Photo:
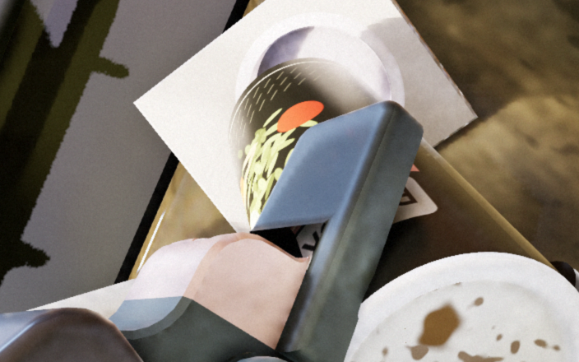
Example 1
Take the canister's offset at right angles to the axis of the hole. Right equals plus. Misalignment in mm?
-2 mm
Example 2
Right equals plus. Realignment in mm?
2 mm
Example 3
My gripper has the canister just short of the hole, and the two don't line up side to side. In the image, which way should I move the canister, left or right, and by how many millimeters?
Right, 2 mm
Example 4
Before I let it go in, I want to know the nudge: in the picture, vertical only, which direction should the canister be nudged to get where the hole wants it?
Up
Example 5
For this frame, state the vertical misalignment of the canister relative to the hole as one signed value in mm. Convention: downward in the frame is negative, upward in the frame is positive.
-5 mm
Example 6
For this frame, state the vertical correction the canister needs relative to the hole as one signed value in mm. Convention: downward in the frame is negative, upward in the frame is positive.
+5 mm
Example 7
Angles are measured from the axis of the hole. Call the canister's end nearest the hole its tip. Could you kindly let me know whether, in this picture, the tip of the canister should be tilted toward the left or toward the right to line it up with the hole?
The tip should be tilted toward the right.
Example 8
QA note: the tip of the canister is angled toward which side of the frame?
Left
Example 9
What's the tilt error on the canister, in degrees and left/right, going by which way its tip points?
17.8° left
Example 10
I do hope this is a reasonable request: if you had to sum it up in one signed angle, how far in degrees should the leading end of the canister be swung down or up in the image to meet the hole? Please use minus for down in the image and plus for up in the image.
-6.7°
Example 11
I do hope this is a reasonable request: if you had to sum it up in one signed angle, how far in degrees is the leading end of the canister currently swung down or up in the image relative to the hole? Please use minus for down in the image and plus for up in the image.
+6.7°
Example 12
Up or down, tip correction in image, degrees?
Down 6.7°
